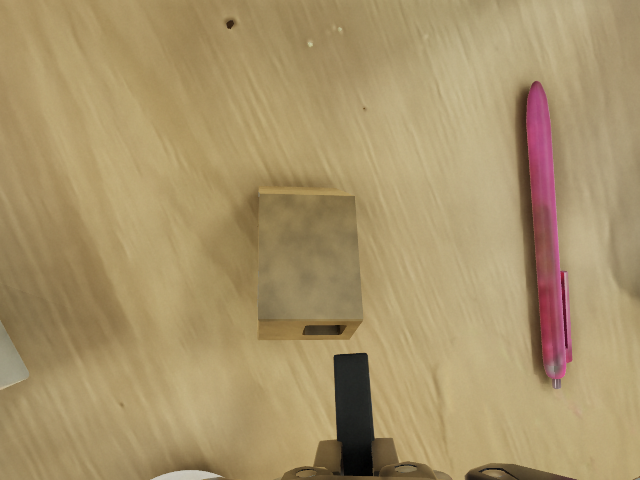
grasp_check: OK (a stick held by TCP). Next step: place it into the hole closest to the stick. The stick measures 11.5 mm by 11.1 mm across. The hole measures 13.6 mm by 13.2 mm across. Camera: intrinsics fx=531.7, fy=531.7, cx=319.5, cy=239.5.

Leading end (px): [351, 357]
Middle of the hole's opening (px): [323, 330]
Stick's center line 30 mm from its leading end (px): [357, 454]
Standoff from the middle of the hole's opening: 8 mm
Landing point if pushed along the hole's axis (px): [349, 332]
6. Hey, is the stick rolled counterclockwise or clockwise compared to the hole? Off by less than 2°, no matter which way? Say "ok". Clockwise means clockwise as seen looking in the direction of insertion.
Counterclockwise
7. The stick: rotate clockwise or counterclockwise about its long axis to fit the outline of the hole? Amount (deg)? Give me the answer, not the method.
Clockwise, 12°
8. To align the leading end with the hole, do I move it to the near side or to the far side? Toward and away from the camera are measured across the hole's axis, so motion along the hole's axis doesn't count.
Near side
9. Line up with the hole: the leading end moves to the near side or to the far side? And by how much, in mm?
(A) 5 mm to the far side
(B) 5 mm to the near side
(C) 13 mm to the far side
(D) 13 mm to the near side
B
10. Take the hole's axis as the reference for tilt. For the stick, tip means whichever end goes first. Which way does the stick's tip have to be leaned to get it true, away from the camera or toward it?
Toward
